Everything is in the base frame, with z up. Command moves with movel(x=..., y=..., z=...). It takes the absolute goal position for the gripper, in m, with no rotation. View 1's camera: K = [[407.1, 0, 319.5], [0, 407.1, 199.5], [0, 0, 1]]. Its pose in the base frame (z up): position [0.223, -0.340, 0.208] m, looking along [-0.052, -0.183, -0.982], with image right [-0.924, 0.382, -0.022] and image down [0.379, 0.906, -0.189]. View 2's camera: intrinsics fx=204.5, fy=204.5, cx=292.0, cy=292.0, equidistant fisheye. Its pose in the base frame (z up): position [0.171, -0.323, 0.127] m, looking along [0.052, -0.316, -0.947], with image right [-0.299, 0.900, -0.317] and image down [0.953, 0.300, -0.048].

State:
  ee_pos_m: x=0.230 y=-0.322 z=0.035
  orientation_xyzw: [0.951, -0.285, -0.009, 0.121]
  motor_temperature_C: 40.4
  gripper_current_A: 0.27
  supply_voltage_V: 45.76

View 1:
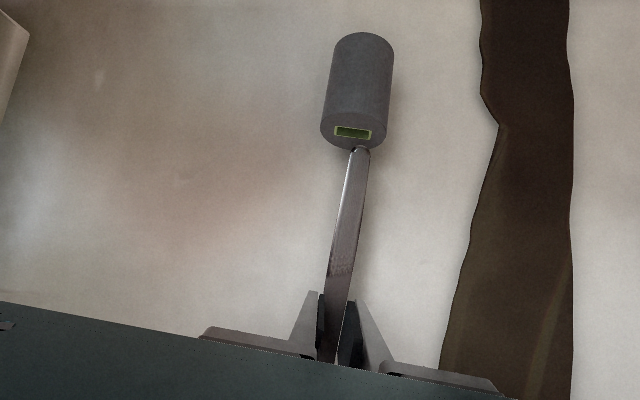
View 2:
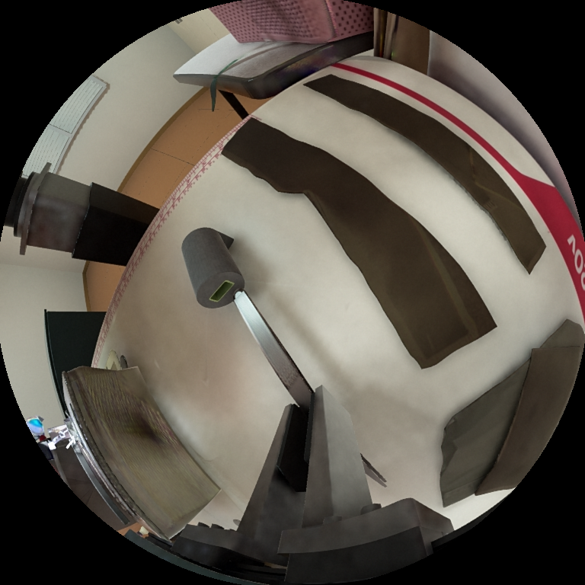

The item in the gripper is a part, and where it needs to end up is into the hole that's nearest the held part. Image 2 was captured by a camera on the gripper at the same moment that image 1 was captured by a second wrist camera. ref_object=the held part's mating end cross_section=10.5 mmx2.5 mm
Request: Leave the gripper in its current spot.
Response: movel(x=0.230, y=-0.322, z=0.035)
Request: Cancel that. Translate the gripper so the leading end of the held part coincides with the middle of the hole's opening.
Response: movel(x=0.233, y=-0.327, z=0.041)
